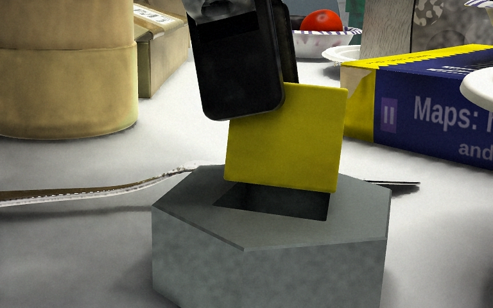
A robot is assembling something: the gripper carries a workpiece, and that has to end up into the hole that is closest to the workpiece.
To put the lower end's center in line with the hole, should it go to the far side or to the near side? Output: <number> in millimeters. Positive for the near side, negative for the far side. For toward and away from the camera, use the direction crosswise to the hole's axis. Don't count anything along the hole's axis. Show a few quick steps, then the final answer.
Lower end at (281, 180), hole at (278, 195)
Gap along the axis ≈ 3.7 mm
Pushed straight in, it lands at (280, 192)
Its miss has a component of 3.5 px to the far side
Scale that way ≈ 1.18 px/mm
Offset = 3.5 / 1.18 = 3.0 mm
Answer: +3.0

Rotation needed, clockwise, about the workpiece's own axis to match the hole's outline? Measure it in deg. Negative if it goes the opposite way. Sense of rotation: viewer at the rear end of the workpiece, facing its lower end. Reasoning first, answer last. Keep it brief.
Across its lower end, its midline runs from (230, 174) to (332, 186)
Matched to the hole, that would run from (231, 173) to (332, 188)
So it's rolled about 9° counterclockwise
Answer: +9

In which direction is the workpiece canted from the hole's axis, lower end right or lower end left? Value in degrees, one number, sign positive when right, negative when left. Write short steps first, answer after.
Lower end at (281, 180)
20 mm back along its center line: (288, 114)
If it were straight, that would be at (284, 115)
The difference has a component of 4.0 px right
At about 3.42 px/mm, that's 4.0 / 3.42 = 1.2 mm
Its rear end leans asin(1.2 / 20) = 3° that way, so its lower end points left
Answer: -3

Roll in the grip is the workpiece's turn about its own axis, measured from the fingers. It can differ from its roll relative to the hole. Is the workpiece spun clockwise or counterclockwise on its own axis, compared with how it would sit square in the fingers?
Counterclockwise

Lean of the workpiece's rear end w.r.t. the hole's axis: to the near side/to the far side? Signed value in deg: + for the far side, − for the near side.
+12

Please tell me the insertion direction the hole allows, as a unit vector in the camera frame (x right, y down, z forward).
[-0.03, 0.96, 0.29]
